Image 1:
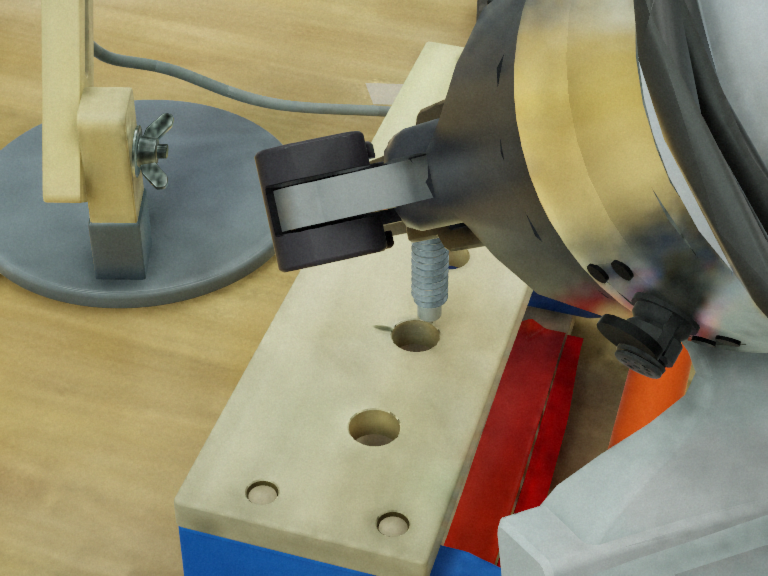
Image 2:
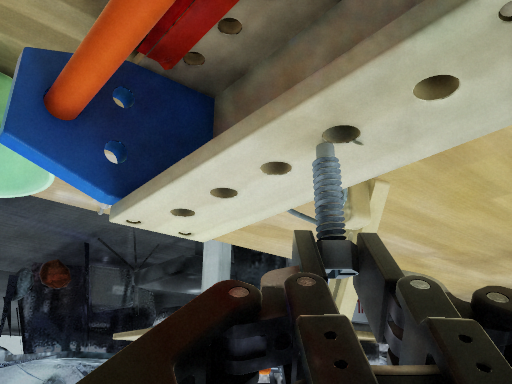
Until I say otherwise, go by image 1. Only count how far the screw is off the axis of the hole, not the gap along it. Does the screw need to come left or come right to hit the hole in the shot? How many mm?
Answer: Left, 3.9 mm
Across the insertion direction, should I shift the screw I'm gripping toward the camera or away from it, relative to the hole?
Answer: I should shift it toward the camera.
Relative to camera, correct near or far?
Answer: Near
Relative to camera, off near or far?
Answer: Far
